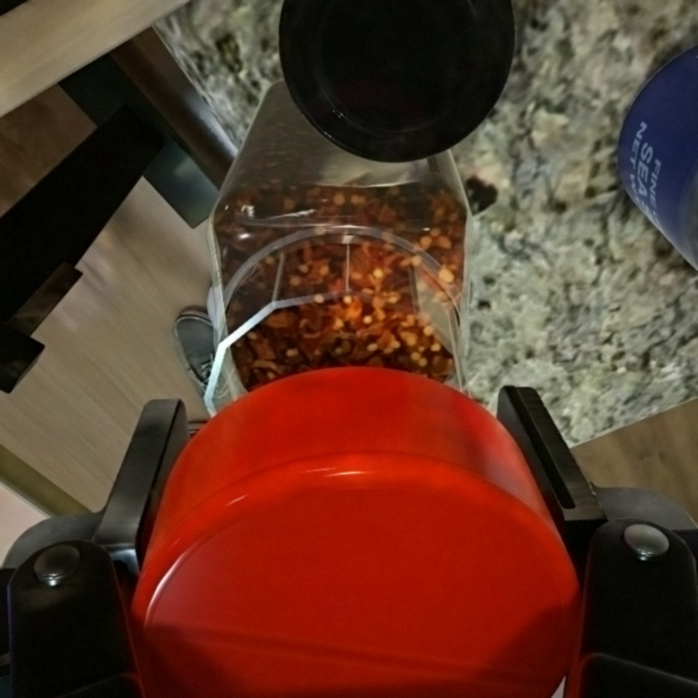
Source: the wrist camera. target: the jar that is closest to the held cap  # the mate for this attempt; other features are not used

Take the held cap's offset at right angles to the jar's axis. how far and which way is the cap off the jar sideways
2.3 mm right
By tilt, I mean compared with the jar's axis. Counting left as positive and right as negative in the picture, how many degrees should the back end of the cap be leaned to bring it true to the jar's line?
3°
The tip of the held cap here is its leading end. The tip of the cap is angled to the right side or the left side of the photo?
It is angled to the left side.
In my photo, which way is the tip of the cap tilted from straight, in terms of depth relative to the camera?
Away from the camera
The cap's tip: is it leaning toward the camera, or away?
away
